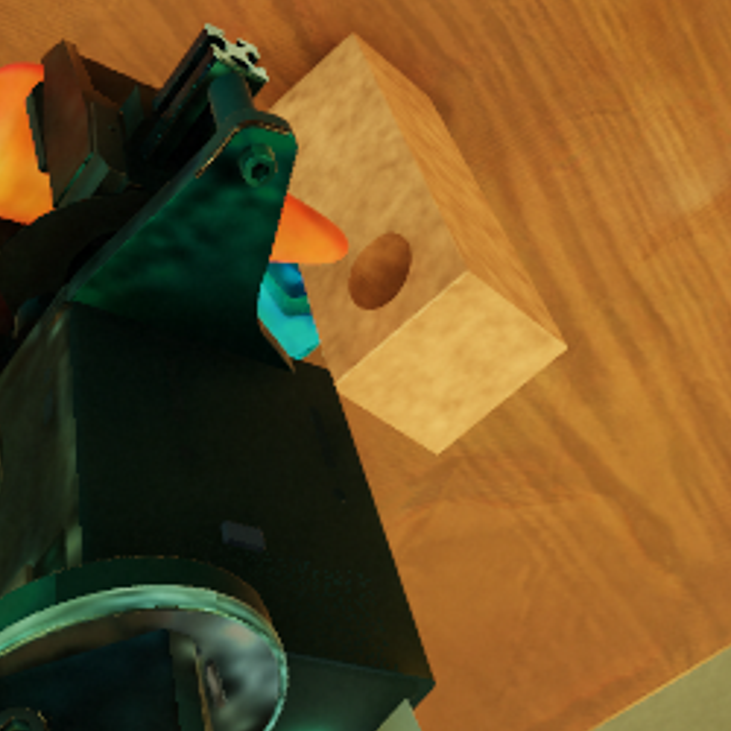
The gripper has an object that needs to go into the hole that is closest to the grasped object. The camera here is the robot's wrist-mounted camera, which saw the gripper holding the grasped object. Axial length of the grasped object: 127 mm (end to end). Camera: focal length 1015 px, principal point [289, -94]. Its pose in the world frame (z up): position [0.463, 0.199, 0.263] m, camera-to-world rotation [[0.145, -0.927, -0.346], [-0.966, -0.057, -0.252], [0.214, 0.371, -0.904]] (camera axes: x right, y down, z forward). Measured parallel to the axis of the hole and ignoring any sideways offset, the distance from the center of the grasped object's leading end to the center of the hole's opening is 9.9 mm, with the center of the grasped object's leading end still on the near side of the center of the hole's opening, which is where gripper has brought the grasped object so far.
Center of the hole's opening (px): [379, 270]
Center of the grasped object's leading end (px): [344, 249]
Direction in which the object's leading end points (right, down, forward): [0.75, 0.42, 0.50]
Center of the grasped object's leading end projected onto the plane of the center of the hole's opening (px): [372, 269]
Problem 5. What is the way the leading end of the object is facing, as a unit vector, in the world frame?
[-0.46, -0.88, -0.14]
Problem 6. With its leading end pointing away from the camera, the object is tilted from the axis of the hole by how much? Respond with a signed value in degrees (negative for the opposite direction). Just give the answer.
3
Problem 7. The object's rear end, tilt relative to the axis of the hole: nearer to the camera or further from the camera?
Nearer
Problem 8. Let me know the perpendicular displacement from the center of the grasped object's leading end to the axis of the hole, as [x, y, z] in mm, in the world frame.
[1.2, -1.0, 1.9]
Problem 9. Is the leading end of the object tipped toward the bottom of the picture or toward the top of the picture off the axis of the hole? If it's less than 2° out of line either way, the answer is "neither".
Up
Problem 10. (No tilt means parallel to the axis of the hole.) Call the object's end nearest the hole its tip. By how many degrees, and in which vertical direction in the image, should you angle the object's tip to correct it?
12° down
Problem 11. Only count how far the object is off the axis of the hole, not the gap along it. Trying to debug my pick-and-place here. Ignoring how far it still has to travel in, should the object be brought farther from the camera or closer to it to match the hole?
Closer
